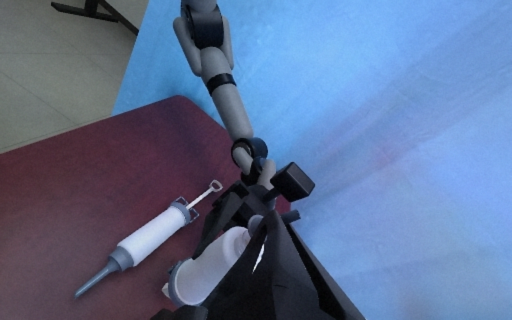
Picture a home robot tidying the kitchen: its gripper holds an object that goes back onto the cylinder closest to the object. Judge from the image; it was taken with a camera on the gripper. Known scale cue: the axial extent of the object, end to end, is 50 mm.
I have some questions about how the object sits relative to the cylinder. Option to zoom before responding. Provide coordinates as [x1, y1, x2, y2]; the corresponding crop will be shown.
[220, 170, 340, 290]
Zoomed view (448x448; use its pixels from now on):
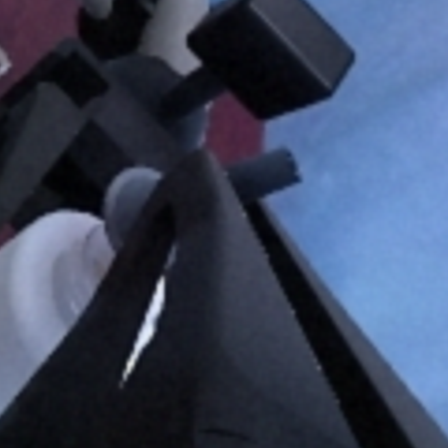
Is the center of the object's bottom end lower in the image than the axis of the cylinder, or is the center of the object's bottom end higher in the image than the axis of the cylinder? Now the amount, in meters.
Higher, 0.008 m
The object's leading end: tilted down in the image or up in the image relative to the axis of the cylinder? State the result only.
Up
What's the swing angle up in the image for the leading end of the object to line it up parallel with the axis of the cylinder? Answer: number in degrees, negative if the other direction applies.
-7.8
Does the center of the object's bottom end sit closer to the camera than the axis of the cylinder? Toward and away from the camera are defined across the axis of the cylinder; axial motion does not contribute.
Yes
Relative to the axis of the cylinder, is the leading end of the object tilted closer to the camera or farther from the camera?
Farther
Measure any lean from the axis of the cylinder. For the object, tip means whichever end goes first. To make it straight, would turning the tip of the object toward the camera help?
Yes
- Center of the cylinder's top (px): (126, 270)
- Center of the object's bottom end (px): (144, 218)
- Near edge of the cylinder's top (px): (92, 293)
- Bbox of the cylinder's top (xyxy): [83, 219, 165, 328]
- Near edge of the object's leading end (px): (107, 238)
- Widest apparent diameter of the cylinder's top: 113 px
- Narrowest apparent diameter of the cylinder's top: 75 px
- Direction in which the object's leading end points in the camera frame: [-0.56, 0.47, 0.68]
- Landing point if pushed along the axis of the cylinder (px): (105, 243)
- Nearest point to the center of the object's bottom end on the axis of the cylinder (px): (166, 246)
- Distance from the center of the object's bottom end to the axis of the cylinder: 0.008 m
